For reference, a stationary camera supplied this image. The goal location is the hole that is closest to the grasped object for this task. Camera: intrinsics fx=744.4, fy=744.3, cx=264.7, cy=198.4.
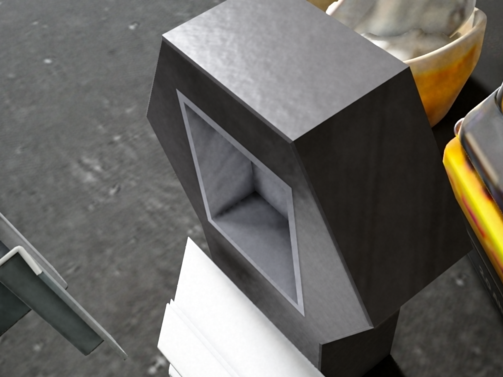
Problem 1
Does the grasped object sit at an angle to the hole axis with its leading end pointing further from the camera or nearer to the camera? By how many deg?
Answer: 6 degrees nearer

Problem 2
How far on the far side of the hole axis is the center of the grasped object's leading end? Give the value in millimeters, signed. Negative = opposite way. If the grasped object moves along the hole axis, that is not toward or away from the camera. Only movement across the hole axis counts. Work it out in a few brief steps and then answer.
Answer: Leading end at (47, 266), hole at (242, 207)
Gap along the axis ≈ 62.9 mm
Pushed straight in, it lands at (220, 158)
Its miss has a component of 7.4 px nearer to the camera
Scale that way ≈ 0.99 px/mm
Offset = 7.4 / 0.99 = 7.5 mm
=> -7.5

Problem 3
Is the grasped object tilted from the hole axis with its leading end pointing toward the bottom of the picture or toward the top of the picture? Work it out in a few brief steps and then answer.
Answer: Leading end at (47, 266)
10 mm back along its center line: (19, 289)
If it were straight, that would be at (16, 286)
The difference has a component of 4.7 px toward the bottom of the picture
At about 3.48 px/mm, that's 4.7 / 3.48 = 1.4 mm
Its rear end leans asin(1.4 / 10) = 8° that way, so its leading end points toward the top of the picture
=> up
